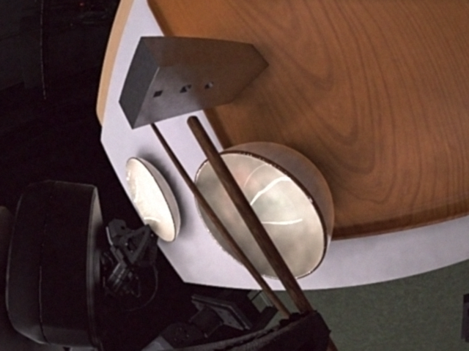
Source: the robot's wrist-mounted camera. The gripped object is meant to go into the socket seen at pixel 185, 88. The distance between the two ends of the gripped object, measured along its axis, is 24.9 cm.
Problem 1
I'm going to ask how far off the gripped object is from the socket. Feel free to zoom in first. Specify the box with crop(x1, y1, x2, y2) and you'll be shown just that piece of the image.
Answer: crop(130, 70, 230, 170)
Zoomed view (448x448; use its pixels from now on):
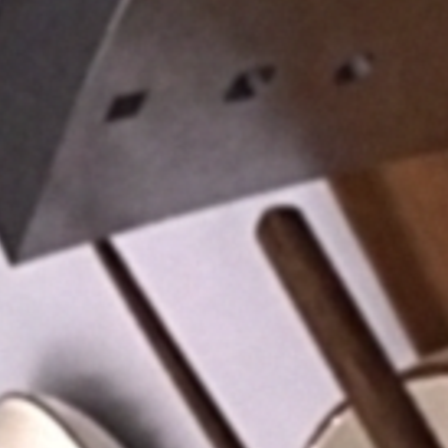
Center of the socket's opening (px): [249, 84]
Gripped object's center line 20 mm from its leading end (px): [342, 335]
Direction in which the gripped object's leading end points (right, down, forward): [-0.50, -0.82, 0.29]
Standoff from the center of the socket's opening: 22 mm
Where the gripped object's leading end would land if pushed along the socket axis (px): [198, 95]
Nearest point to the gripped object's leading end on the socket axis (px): [325, 203]

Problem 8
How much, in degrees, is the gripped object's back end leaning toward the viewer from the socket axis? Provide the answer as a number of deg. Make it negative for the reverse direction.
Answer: 16.0

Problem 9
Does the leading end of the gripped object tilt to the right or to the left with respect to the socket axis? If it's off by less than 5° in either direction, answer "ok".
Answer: ok

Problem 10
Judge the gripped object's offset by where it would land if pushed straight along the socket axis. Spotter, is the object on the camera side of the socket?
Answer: Yes

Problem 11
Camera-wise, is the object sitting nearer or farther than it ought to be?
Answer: nearer
